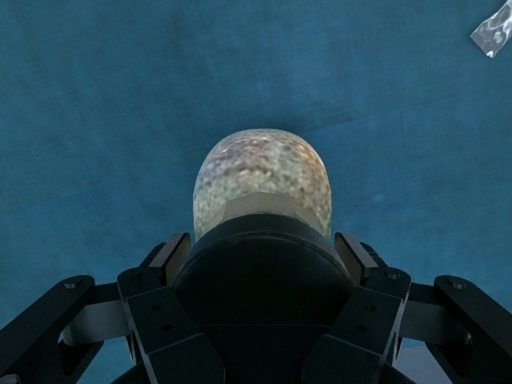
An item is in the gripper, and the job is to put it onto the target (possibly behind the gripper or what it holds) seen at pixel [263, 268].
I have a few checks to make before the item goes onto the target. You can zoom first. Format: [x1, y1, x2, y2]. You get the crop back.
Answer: [180, 104, 460, 384]
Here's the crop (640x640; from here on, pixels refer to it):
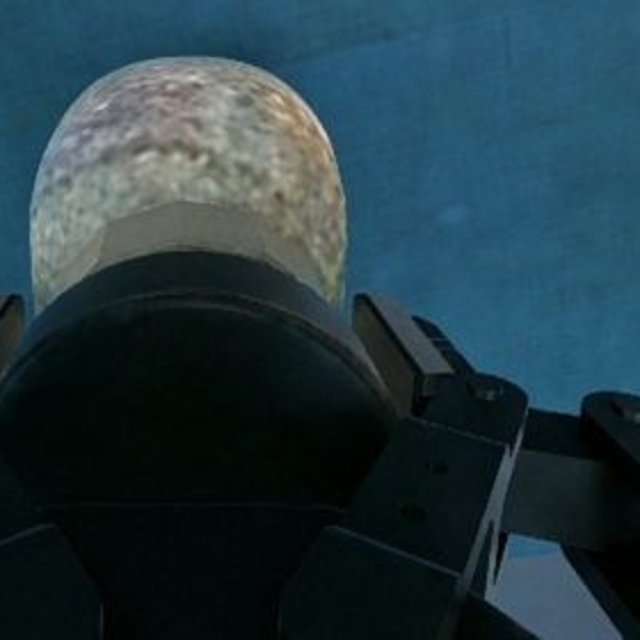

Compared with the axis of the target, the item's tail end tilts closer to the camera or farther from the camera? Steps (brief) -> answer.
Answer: If it were straight, the item would be seen about 40° from end-on
It's seen about 32° from end-on
Its tail end leans 40 - 32 = 8° closer to the camera, so its leading end points farther from the camera
Final answer: closer

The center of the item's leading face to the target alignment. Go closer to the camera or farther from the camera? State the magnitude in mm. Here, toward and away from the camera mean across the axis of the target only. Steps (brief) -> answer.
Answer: Leading end at [189, 429], target at [190, 376]
Gap along the axis ≈ 14.3 mm
Pushed straight on, it lands at [188, 378]
Its miss has a component of 1.4 px farther from the camera
Scale that way ≈ 4.36 px/mm
Offset = 1.4 / 4.36 = 0.3 mm
Final answer: closer, 0.3 mm
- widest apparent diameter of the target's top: 307 px
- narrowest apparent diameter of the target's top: 253 px
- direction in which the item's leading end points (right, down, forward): [0.01, -0.24, 0.97]
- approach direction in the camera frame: [0.01, -0.38, 0.92]
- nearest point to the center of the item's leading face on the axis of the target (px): [191, 427]
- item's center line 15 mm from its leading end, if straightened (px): [190, 496]
